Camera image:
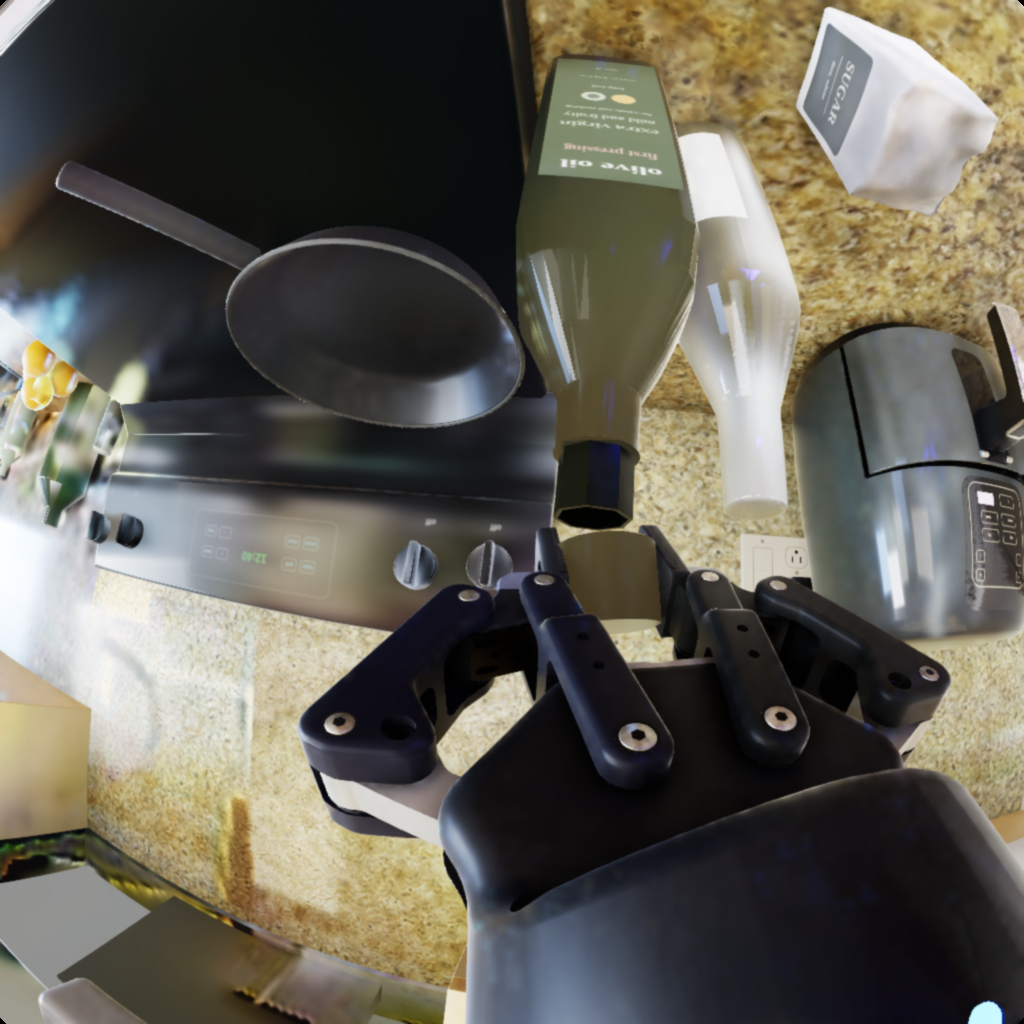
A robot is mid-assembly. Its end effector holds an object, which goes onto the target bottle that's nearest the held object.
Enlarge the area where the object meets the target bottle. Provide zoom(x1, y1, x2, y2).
zoom(490, 450, 720, 680)
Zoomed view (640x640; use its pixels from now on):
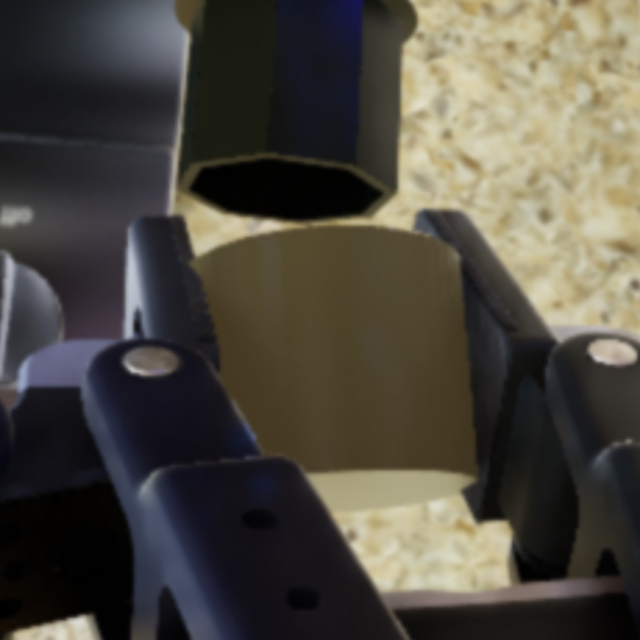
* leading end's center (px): (318, 270)
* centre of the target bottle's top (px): (284, 191)
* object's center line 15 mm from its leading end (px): (326, 400)
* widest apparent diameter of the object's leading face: 282 px
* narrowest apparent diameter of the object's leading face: 85 px
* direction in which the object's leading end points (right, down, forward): [-0.01, -0.93, 0.37]
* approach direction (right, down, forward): [0.12, -0.94, 0.31]
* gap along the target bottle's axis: 0.0107 m
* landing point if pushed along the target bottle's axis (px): (324, 180)
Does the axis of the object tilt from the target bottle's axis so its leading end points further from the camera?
yes
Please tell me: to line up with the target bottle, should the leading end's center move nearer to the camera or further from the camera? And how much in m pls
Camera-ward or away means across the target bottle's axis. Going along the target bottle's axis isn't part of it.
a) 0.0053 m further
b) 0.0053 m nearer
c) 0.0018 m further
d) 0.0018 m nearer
a
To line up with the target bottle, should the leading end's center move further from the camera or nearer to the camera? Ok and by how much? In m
0.0053 m further
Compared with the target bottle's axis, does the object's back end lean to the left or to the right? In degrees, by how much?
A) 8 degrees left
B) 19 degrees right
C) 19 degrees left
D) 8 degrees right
D
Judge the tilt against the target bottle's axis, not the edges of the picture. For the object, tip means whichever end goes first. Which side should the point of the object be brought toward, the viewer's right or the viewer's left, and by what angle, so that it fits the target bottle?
The viewer's right, 8°
